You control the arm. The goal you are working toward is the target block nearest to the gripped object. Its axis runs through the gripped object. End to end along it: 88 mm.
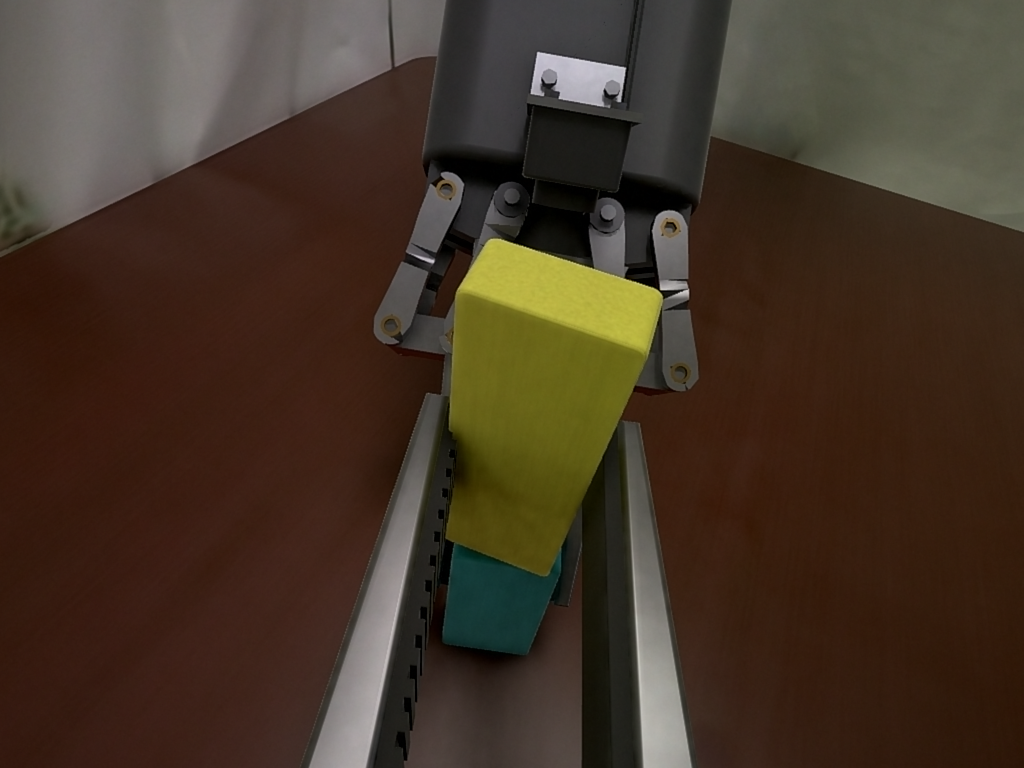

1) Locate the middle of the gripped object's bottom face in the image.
[502, 535]
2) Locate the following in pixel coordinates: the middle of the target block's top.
[509, 539]
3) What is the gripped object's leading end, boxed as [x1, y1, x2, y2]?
[442, 495, 561, 579]
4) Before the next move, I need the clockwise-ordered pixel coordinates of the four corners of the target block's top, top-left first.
[460, 508], [562, 523], [560, 572], [452, 557]
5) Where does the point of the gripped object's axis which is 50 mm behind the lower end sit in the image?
[528, 432]
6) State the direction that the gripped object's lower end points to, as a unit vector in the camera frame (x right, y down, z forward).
[-0.11, 0.60, 0.79]
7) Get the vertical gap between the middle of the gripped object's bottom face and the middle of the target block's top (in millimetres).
1.9 mm
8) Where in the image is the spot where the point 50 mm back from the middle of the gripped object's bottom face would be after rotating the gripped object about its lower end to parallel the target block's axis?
[531, 411]
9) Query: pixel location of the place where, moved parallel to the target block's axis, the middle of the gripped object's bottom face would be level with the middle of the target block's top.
[502, 539]
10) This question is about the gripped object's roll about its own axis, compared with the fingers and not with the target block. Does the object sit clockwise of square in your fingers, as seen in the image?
Yes
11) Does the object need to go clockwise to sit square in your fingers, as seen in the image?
No
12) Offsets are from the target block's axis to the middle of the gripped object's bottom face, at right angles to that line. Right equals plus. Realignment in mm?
1.9 mm
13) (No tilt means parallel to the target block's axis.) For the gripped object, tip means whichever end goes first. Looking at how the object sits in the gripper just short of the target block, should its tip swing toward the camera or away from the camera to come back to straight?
Its tip should swing 6° toward the camera.
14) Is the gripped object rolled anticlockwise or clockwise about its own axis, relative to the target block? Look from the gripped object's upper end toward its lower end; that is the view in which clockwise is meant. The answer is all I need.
Clockwise
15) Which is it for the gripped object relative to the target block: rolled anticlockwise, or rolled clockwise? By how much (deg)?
Clockwise, 14°
